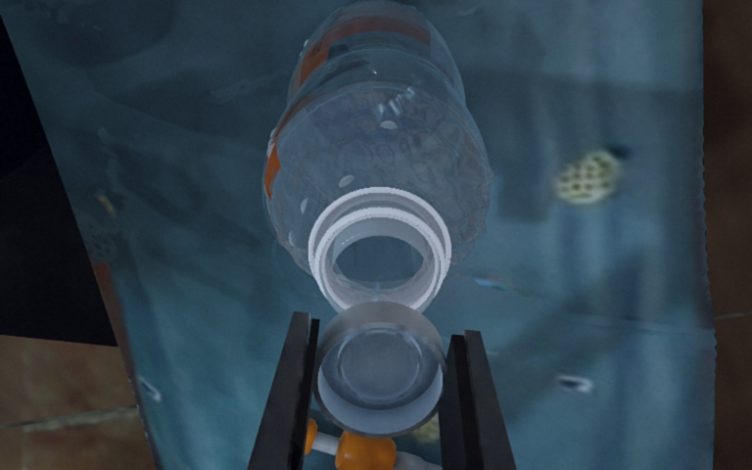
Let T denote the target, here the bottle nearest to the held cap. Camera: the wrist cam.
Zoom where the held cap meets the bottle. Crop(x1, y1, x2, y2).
crop(240, 140, 570, 470)
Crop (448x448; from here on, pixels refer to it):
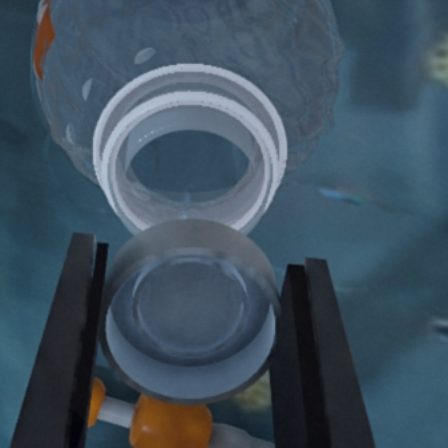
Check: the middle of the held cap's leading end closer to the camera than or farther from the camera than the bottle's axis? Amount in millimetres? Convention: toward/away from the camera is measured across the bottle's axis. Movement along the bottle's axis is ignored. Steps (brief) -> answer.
Leading end at [189, 294], bottle at [190, 190]
Gap along the axis ≈ 5.3 mm
Pushed straight on, it lands at [189, 278]
Its miss has a component of 88.4 px farther from the camera
Scale that way ≈ 4.35 px/mm
Offset = 88.4 / 4.35 = 20.3 mm
Final answer: farther, 20.3 mm
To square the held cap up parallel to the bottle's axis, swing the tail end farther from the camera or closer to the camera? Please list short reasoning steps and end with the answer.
If it were straight, the held cap would be seen about 36° from end-on
It's seen about 32° from end-on
Its tail end leans 36 - 32 = 4° closer to the camera, so its leading end points farther from the camera
Final answer: farther
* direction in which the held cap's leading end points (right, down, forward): [0.00, -0.37, 0.93]
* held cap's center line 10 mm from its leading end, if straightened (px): [190, 325]
